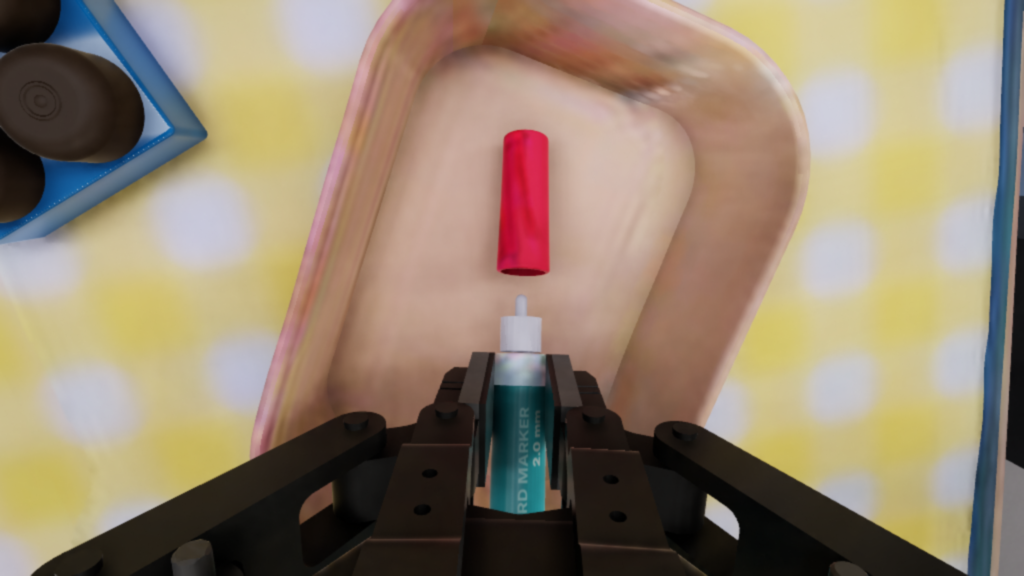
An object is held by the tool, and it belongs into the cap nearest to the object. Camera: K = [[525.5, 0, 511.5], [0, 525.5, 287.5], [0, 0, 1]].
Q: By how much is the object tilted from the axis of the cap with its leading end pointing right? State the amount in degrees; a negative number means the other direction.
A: -1
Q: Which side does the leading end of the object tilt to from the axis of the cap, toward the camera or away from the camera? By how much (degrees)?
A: Away, 1 degree
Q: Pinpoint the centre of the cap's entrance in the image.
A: (522, 271)
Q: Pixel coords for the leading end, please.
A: (521, 294)
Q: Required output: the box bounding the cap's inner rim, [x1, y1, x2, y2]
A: [500, 268, 545, 275]
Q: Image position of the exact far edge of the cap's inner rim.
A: (522, 275)
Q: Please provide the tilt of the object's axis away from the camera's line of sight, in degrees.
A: 82 degrees
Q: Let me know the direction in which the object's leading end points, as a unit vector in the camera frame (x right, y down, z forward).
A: [0.02, -0.99, 0.15]
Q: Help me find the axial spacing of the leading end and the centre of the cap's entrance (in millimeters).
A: 7 mm
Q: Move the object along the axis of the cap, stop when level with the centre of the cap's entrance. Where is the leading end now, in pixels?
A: (522, 272)
